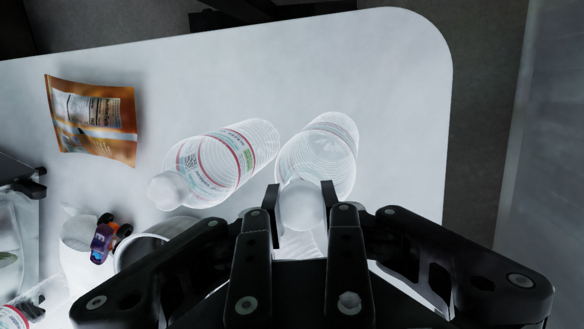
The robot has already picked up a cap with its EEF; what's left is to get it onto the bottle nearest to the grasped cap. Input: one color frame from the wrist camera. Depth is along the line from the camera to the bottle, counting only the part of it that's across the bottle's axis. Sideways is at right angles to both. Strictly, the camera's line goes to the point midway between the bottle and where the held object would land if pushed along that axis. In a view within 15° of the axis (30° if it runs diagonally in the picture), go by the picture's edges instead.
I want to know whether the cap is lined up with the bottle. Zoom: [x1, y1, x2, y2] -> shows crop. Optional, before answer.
[250, 150, 350, 250]
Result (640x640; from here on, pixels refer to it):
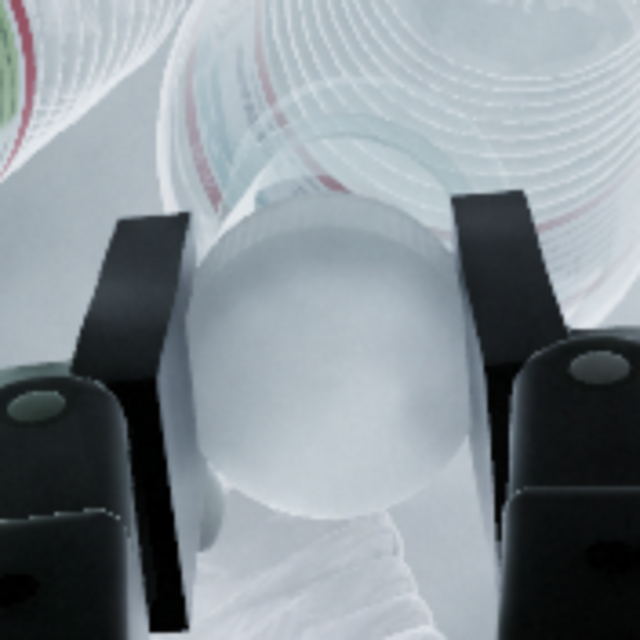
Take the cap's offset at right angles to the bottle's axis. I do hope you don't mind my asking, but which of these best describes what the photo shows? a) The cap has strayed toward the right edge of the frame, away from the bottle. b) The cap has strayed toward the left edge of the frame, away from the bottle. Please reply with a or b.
a
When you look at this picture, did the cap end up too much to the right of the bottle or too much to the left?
right
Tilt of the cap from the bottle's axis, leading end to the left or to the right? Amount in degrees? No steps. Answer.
left, 8.4°
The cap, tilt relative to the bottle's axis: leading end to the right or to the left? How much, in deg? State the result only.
left, 8.4°
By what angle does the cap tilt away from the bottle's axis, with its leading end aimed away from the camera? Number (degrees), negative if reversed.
10.3
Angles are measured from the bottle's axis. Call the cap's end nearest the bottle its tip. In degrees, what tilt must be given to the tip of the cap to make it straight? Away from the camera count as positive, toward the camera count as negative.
-10.3°
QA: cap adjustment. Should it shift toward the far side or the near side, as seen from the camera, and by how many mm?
Near side, 1 mm
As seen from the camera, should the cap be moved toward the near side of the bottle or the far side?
near
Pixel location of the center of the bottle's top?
[349, 250]
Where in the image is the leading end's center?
[329, 335]
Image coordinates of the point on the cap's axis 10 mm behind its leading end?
[329, 373]
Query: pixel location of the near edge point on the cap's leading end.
[392, 204]
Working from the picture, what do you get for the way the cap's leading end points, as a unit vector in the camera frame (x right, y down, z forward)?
[0.03, -0.19, 0.98]
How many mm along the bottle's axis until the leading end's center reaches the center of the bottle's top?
16 mm
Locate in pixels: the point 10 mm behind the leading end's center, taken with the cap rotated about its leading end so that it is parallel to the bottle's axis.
[305, 382]
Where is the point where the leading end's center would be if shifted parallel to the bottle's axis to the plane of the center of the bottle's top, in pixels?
[362, 269]
